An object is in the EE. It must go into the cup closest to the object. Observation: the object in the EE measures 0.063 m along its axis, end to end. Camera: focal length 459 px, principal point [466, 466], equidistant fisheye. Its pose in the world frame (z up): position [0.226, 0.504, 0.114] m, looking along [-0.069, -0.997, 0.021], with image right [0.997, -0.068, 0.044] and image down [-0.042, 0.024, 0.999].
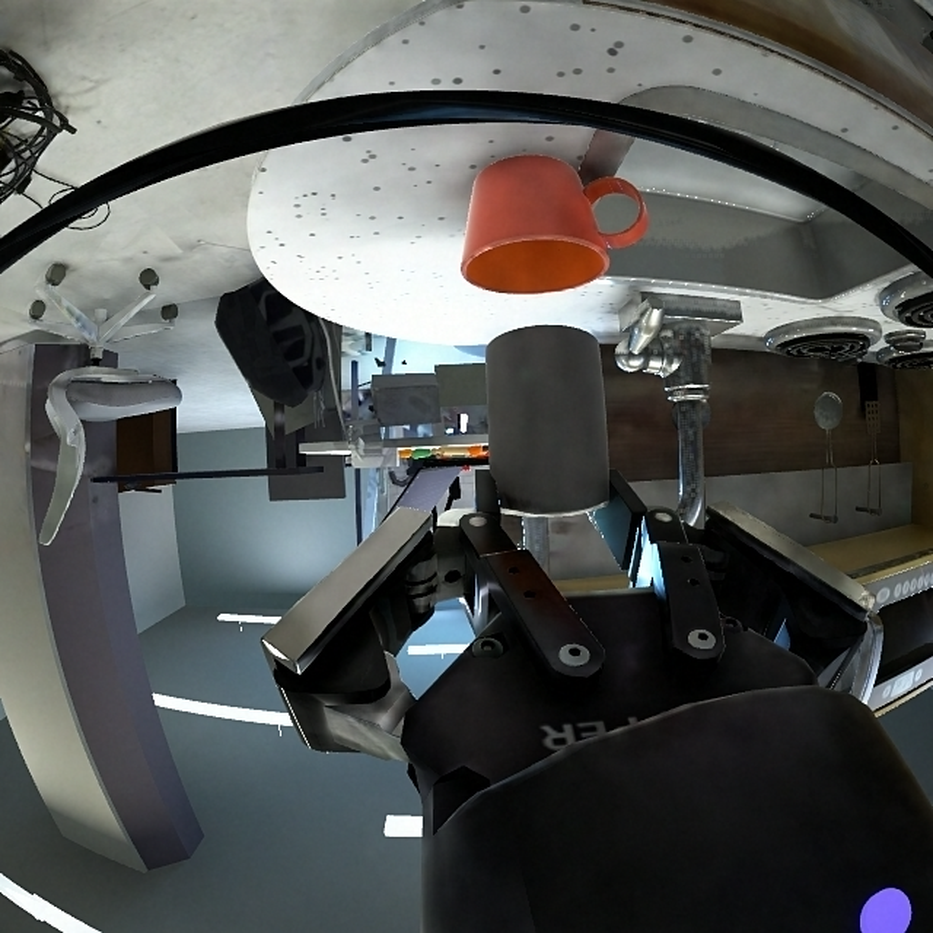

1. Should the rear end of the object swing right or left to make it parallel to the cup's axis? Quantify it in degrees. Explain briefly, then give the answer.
Leading end at [542, 348]
50 mm back along its center line: [550, 480]
If it were straight, that would be at [549, 481]
The difference has a component of 1.1 px right
At about 2.74 px/mm, that's 1.1 / 2.74 = 0.4 mm
Its rear end leans asin(0.4 / 50) = 0° that way
Final answer: 0°
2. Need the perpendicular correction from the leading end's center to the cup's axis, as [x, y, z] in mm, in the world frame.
[-0.2, 0.7, 0.0]
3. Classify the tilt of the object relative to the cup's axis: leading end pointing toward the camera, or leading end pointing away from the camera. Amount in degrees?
away, 10°
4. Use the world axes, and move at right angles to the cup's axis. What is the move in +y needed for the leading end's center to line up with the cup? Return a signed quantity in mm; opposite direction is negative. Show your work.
Move right ≈ -0.1 mm, along [0.99, 0.11, 0.00]
Move away from the camera ≈ -0.7 mm, along [0.11, -0.99, 0.00]
y: -0.1 × 0.11 + -0.7 × -0.99 = 0.7 mm
Final answer: 0.7
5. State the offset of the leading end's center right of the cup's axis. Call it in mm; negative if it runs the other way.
0.1
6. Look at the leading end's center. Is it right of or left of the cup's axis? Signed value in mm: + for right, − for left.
0.1
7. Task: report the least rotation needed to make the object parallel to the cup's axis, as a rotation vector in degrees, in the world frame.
[10, 1, 0]
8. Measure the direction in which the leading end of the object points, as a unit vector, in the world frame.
[0.01, -0.17, -0.99]
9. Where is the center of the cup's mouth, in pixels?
[535, 270]
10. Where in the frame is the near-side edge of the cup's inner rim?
[532, 240]
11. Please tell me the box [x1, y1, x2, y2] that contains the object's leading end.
[485, 323, 598, 368]
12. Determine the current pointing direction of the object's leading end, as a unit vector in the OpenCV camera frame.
[-0.02, -0.99, 0.15]
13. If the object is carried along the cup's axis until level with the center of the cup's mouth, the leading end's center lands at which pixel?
[535, 270]
